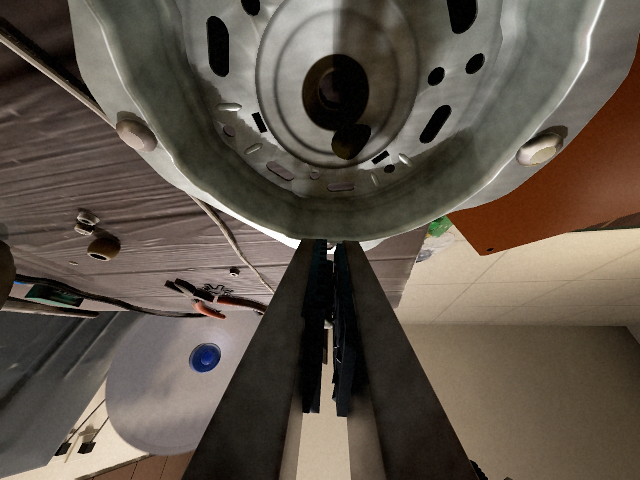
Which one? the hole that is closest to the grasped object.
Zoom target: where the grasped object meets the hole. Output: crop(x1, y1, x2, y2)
crop(250, 230, 370, 350)
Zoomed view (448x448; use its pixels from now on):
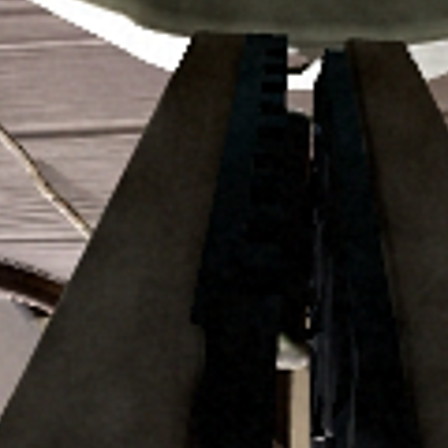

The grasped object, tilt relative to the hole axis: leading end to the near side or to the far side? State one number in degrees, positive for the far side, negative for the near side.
-2

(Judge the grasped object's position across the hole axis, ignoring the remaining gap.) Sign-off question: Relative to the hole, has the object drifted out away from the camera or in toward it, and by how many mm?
Out away from the camera, 3.0 mm
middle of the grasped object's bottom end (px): [293, 113]
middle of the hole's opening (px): [290, 64]
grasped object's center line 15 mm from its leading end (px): [288, 246]

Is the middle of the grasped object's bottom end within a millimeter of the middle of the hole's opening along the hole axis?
no
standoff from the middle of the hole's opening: 4.7 mm
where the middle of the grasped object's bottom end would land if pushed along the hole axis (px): [294, 77]
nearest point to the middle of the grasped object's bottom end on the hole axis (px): [289, 100]
